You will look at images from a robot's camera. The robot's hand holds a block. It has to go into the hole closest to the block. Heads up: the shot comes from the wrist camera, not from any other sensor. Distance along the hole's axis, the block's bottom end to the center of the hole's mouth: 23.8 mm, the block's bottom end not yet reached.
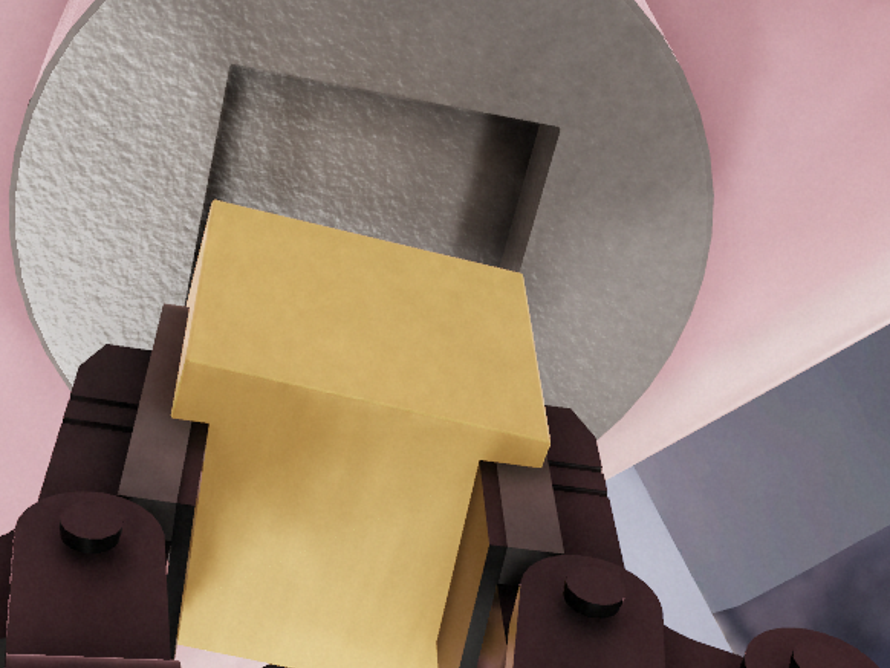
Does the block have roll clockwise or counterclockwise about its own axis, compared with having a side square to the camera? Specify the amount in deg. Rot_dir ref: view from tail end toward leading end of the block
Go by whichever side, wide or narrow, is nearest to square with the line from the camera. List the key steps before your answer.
Across its leading end, its midline runs from (180, 327) to (479, 395)
Square to the camera, that would run from (177, 357) to (486, 366)
So it's rolled about 13° clockwise
Answer: Clockwise, 13 degrees
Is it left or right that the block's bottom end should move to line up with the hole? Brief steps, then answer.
Leading end at (332, 361), hole at (363, 239)
Gap along the axis ≈ 23.8 mm
Pushed straight in, it lands at (328, 266)
Its miss has a component of 36.1 px left
Scale that way ≈ 8.17 px/mm
Offset = 36.1 / 8.17 = 4.4 mm
Answer: Right
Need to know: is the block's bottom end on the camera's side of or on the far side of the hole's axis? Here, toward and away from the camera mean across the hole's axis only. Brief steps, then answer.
Leading end at (332, 361), hole at (363, 239)
Gap along the axis ≈ 23.8 mm
Pushed straight in, it lands at (328, 266)
Its miss has a component of 25.1 px away from the camera
Scale that way ≈ 7.34 px/mm
Offset = 25.1 / 7.34 = 3.4 mm
Answer: Far side
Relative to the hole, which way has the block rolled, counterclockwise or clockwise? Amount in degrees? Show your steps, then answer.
Across its leading end, its midline runs from (180, 327) to (479, 395)
Matched to the hole, that would run from (179, 333) to (481, 389)
So it's rolled about 3° clockwise
Answer: Clockwise, 3 degrees
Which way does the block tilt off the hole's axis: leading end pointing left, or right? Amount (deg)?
Right, 2 degrees
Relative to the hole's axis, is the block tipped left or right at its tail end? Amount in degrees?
Left, 2 degrees
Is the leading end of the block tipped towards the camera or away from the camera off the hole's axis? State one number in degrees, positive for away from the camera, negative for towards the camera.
-1
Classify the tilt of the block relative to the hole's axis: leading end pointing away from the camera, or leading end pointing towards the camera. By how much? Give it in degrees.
Towards, 1 degree
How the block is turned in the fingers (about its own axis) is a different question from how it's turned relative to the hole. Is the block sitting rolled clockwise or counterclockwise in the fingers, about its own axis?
Clockwise
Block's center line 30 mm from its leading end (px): (327, 522)
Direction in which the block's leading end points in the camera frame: [0.00, -0.51, 0.86]
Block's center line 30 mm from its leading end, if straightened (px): (337, 516)
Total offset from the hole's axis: 5.6 mm
